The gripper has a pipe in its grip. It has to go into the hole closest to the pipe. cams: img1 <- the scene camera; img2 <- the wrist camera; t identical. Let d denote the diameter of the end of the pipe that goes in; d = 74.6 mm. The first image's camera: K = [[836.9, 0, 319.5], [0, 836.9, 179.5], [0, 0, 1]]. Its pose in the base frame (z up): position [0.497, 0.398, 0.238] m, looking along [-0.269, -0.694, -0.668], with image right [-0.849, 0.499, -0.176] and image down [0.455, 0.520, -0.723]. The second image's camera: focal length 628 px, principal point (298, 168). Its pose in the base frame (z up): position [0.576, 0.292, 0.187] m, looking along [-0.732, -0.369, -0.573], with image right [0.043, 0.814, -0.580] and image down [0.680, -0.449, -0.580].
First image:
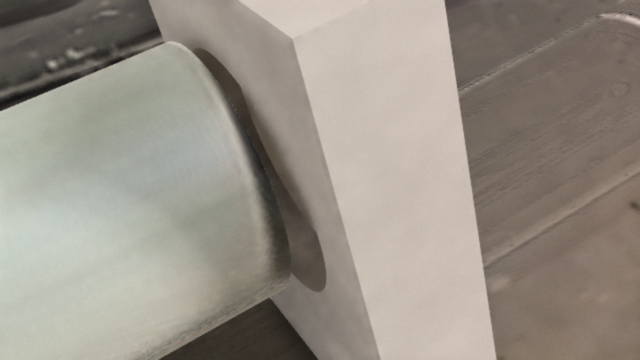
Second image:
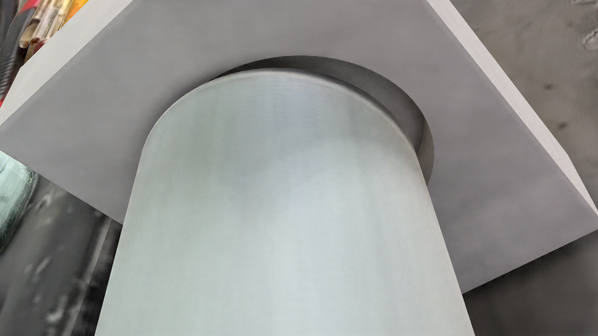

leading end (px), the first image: (223, 168)
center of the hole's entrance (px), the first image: (254, 172)
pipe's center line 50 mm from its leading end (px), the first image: (52, 250)
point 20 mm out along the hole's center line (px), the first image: (190, 206)
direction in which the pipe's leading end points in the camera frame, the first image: [0.83, -0.43, 0.36]
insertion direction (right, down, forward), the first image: [0.85, -0.46, 0.27]
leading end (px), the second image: (280, 188)
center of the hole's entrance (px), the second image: (298, 171)
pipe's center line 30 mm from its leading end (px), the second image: (282, 271)
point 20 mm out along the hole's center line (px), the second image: (301, 225)
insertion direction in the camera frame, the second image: [-0.04, -0.68, 0.73]
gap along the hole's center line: 7 mm
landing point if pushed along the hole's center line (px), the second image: (279, 171)
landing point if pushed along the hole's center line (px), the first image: (245, 156)

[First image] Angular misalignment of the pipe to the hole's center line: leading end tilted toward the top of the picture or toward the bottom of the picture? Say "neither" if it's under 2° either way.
neither

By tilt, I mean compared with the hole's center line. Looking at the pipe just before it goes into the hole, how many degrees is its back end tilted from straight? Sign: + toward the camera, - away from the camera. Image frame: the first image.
+5°
